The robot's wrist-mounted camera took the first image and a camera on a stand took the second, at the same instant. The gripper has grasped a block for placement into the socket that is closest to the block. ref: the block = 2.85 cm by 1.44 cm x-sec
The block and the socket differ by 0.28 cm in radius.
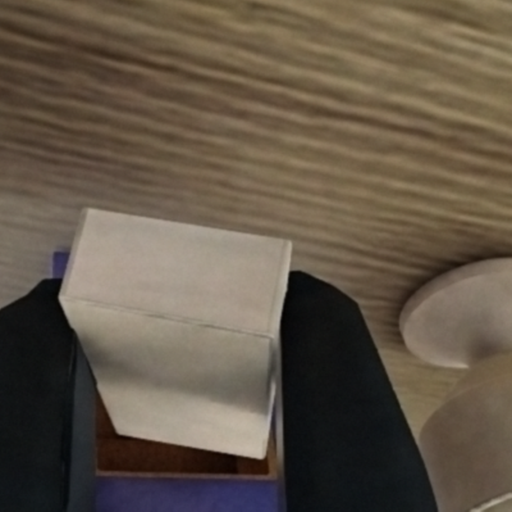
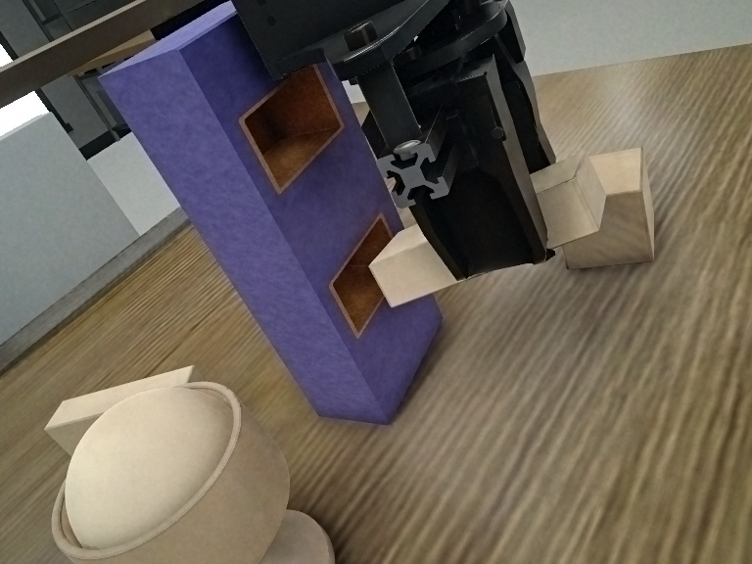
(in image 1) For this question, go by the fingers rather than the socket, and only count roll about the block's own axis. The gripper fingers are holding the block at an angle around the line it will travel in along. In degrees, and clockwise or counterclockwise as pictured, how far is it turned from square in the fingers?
12.3 degrees, clockwise
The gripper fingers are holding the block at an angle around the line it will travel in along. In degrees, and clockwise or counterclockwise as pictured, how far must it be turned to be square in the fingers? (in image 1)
12.3 degrees, counterclockwise
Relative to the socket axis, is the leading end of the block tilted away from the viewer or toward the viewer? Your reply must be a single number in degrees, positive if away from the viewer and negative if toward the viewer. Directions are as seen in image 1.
+16.0
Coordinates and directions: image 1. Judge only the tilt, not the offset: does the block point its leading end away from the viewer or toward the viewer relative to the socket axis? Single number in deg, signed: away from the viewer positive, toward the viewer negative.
+16.0
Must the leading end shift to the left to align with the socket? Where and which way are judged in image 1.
Yes
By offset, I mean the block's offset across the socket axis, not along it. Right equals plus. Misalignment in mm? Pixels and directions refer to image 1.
1.7 mm
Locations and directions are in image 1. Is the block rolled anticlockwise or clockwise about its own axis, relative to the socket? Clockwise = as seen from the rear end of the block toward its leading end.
Clockwise
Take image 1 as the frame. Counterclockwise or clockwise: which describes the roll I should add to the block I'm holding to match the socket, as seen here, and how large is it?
Counterclockwise, 13.6°.
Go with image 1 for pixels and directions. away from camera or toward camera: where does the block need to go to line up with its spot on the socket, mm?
away from camera, 1.8 mm
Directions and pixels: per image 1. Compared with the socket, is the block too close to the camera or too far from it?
Too close
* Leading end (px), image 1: (195, 410)
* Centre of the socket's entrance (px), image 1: (180, 426)
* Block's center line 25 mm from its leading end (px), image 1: (188, 364)
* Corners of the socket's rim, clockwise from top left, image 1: (95, 380), (258, 386), (270, 475), (95, 470)
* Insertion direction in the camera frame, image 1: [-0.13, 0.65, 0.74]
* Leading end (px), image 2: (394, 268)
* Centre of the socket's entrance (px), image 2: (370, 273)
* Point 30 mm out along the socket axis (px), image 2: (457, 270)
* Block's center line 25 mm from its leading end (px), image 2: (467, 238)
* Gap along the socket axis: 10.2 mm
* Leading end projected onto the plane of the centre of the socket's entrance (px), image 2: (366, 269)
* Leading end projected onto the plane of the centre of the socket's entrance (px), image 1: (186, 437)
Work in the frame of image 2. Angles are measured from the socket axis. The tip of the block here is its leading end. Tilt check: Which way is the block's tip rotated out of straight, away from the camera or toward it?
The tip is rotated 2.8° toward the camera.
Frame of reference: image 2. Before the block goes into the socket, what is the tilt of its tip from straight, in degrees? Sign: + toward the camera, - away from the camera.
+2.8°
